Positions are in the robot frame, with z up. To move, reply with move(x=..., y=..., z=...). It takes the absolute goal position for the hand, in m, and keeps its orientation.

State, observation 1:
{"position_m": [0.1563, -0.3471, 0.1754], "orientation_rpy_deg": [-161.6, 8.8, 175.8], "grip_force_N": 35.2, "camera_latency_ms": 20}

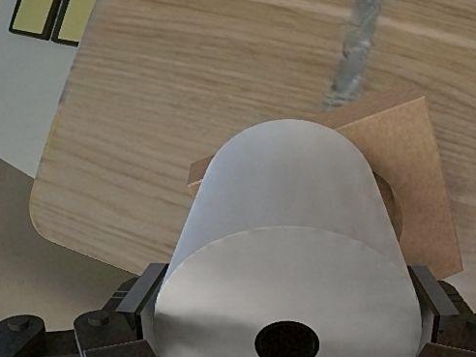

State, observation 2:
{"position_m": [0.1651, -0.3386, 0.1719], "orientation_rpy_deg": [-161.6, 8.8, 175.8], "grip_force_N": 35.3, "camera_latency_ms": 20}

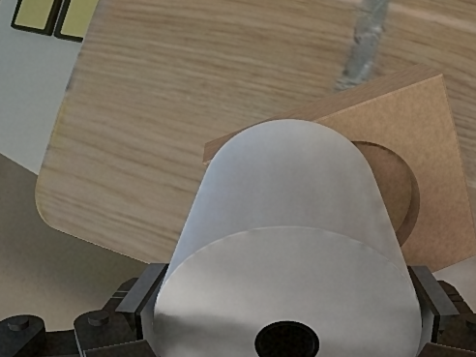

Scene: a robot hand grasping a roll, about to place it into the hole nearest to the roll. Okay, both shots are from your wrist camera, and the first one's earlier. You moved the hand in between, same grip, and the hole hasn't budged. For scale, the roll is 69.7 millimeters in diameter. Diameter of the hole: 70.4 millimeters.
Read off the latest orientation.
[-161.6, 8.8, 175.8]
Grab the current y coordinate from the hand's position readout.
-0.3386
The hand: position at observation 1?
[0.1563, -0.3471, 0.1754]
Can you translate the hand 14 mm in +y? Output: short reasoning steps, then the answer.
Now at [0.1651, -0.3386, 0.1719]
Move by [0.0000, 0.0140, 0.0000]
x: 0.1651 + 0.0000 = 0.1651
y: -0.3386 + 0.0140 = -0.3246
z: 0.1719 + 0.0000 = 0.1719
Final answer: move(x=0.1651, y=-0.3246, z=0.1719)
